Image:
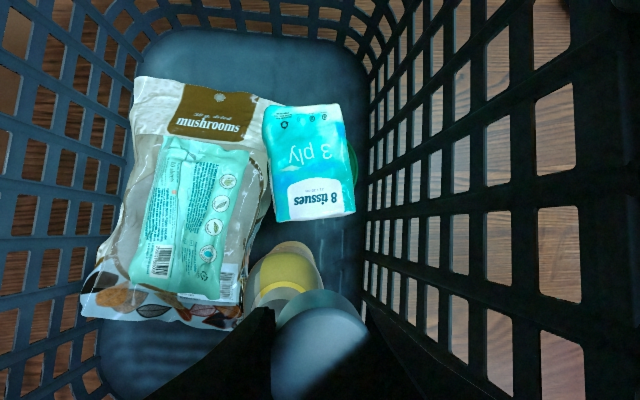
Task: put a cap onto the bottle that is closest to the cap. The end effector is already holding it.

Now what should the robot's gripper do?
Shift the cap 15.6 mm to the left and 5.6 mm further from the camera. Then push it straight on.
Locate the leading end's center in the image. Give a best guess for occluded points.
(319, 334)
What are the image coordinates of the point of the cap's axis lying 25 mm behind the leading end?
(323, 367)
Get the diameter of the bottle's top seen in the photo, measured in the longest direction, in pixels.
65 px
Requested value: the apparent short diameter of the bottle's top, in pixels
61 px
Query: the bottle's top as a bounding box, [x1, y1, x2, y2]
[247, 299, 310, 364]
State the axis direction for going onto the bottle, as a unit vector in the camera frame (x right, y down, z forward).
[-0.06, 0.10, 0.99]
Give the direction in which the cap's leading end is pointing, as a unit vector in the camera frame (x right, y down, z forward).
[-0.05, 0.12, 0.99]
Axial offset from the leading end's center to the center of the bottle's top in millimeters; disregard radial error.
18.9 mm
